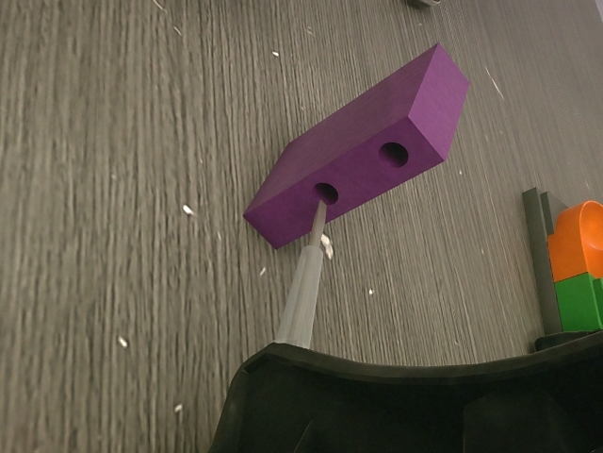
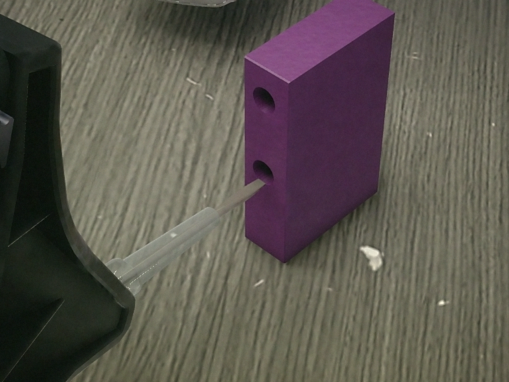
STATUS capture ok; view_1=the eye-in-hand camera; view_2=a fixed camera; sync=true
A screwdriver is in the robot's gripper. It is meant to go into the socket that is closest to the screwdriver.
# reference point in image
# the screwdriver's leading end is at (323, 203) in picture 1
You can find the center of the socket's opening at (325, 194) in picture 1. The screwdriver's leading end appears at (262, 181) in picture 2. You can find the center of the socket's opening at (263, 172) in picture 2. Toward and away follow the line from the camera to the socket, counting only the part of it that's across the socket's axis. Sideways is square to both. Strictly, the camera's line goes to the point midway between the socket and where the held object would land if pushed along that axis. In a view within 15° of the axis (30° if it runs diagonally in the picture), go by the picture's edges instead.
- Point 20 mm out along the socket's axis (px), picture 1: (304, 235)
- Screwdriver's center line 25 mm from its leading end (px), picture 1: (311, 257)
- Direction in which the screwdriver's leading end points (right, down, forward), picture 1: [0.16, -0.63, 0.76]
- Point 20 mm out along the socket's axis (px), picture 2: (215, 206)
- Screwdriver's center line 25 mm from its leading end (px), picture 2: (208, 219)
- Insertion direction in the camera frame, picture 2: [0.69, -0.50, 0.53]
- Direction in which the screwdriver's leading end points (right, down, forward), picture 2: [0.61, -0.43, 0.67]
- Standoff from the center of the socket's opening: 2.1 mm
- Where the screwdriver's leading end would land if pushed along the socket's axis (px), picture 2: (266, 178)
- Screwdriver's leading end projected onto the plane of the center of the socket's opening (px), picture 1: (325, 199)
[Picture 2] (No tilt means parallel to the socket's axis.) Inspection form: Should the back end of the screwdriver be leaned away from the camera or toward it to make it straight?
The back end should be leaned 10° away from the camera.
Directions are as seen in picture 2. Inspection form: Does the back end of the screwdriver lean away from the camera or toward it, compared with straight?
The back end leans 10° toward the camera.
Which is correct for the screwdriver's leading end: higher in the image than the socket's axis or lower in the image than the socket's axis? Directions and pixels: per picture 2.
Lower
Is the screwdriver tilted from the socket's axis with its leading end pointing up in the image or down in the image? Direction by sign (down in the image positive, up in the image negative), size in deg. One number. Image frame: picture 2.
0
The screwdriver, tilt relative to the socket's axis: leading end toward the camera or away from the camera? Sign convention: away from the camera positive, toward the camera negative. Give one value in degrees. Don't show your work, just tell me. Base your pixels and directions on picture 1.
5
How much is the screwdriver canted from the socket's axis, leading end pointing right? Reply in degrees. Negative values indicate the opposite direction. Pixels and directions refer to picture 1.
-9
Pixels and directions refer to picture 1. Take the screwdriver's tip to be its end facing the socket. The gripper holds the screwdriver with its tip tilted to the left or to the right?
The tip is tilted to the left.
